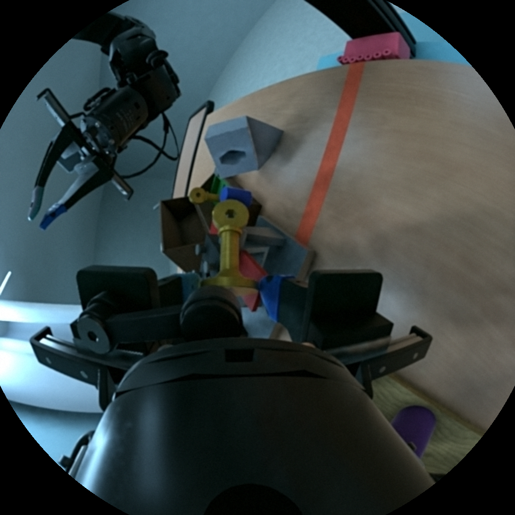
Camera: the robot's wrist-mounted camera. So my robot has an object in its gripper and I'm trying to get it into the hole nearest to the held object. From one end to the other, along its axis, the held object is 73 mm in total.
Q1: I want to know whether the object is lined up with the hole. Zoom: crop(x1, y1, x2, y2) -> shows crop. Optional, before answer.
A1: crop(120, 100, 340, 320)
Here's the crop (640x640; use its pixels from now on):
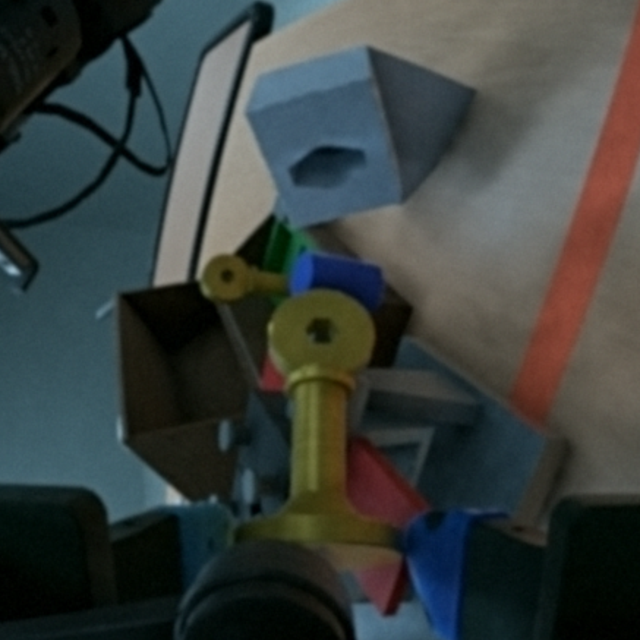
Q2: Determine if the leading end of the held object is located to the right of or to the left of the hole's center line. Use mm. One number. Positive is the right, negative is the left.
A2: -0.5
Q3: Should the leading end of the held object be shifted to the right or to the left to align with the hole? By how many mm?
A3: 0.5 mm right
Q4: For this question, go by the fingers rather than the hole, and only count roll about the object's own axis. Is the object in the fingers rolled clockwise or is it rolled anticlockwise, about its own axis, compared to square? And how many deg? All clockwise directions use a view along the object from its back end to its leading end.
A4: 2.6° clockwise
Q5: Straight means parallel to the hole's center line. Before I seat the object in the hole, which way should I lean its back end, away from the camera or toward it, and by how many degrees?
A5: Toward the camera, by 13.2 degrees.
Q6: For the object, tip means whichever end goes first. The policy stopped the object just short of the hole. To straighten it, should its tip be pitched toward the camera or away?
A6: Its tip should be pitched away from the camera.
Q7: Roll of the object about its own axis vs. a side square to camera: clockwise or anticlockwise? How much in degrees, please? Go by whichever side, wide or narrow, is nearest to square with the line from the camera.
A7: 2.8° clockwise
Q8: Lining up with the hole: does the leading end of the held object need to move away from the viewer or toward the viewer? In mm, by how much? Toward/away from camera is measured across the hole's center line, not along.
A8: 0.0 mm
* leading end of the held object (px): [322, 296]
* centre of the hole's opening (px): [328, 167]
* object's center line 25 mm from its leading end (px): [320, 374]
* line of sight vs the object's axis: 54.4°
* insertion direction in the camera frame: [-0.08, -0.84, 0.54]
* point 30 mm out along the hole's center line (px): [326, 208]
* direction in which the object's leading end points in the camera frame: [-0.04, -0.94, 0.33]
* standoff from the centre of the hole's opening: 76.1 mm
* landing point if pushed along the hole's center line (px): [326, 167]
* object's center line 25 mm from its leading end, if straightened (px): [321, 361]
